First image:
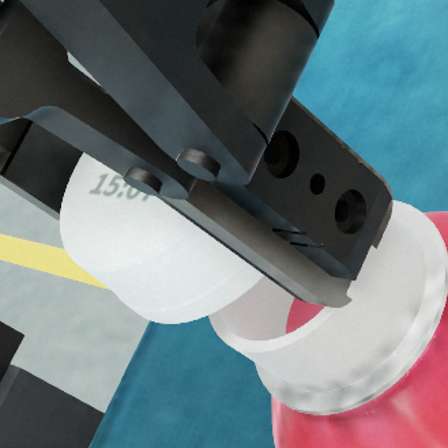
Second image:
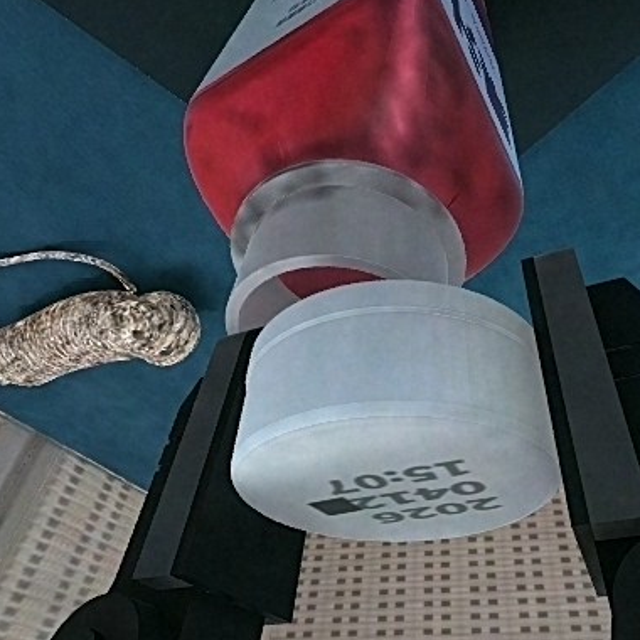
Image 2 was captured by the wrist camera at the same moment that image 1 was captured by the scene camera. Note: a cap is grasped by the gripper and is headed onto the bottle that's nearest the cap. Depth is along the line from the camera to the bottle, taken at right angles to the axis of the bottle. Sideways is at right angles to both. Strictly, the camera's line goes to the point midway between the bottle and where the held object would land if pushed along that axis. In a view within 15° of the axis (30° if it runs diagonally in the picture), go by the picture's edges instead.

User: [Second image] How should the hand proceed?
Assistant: Tilt the cap's back end 2° left and 3° to the near side, pivoting on its leading end. Move the cap 9 mm left and 3 mm to the far side. Then push it straight on.
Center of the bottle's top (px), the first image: (284, 255)
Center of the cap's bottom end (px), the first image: (216, 217)
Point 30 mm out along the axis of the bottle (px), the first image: (160, 161)
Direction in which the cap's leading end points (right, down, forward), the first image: [0.58, 0.55, 0.60]
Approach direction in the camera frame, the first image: [0.61, 0.49, 0.63]
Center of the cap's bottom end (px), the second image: (400, 378)
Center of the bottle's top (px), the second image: (339, 341)
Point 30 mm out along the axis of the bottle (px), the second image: (308, 537)
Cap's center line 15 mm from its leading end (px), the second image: (399, 481)
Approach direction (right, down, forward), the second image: [0.01, -0.76, 0.65]
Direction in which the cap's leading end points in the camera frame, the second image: [-0.02, -0.80, 0.60]
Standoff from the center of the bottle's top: 8 mm
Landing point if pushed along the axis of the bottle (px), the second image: (402, 333)
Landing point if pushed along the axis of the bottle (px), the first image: (248, 241)
